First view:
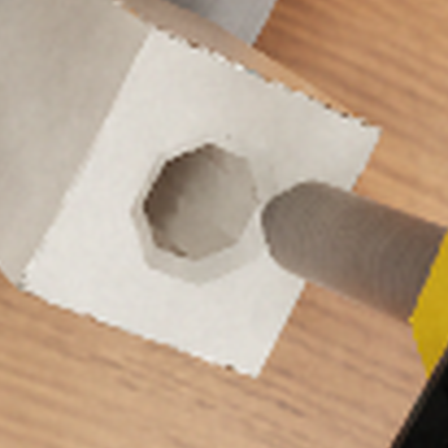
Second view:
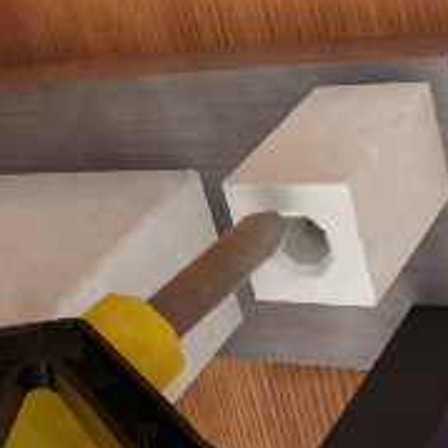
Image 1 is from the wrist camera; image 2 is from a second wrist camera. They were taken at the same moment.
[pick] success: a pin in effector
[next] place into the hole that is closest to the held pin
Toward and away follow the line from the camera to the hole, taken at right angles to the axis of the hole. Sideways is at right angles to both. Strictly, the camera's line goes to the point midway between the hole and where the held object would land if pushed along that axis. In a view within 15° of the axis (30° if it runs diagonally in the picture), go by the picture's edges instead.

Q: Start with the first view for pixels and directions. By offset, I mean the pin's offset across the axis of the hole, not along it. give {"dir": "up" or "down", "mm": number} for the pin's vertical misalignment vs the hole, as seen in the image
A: {"dir": "down", "mm": 1}
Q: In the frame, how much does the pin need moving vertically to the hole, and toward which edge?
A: 1 mm, toward the top edge
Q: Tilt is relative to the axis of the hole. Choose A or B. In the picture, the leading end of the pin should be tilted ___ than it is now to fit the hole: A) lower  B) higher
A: B
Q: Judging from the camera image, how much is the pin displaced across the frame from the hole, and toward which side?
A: 6 mm toward the right
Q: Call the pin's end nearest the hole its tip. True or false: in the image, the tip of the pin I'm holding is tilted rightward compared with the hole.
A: False
